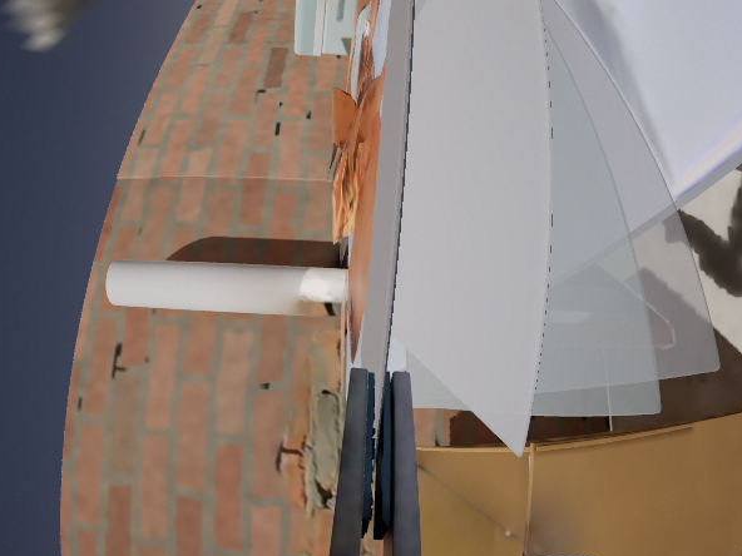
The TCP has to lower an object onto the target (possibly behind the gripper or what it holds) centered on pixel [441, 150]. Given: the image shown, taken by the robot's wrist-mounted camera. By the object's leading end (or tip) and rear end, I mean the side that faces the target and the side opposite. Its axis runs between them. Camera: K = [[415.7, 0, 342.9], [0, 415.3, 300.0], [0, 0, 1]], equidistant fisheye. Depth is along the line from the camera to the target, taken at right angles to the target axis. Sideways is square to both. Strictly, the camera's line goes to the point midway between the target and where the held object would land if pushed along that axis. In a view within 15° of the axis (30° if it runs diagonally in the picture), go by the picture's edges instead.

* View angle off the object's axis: 86°
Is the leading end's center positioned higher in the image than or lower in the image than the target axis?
Lower
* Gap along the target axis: 26 mm
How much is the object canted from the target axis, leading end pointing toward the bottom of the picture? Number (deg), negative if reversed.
0
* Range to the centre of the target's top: 21.3 cm
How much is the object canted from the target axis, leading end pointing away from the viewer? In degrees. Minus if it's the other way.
-6
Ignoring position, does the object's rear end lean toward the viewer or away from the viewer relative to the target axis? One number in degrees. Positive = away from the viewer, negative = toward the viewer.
6
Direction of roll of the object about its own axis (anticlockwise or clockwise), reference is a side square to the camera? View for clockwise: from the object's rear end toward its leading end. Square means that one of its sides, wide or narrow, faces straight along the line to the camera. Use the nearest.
Anticlockwise
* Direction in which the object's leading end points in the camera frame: [1.00, 0.09, -0.01]
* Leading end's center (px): [389, 150]
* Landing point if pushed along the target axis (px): [441, 156]
